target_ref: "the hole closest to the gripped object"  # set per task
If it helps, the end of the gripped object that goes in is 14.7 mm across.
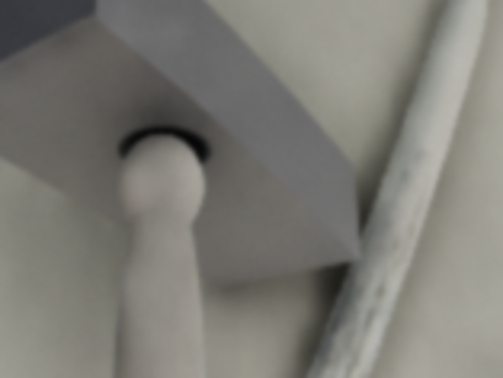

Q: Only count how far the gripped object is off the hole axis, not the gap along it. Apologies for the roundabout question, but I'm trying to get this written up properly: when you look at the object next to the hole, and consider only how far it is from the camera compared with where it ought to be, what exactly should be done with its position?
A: Move it farther from the camera
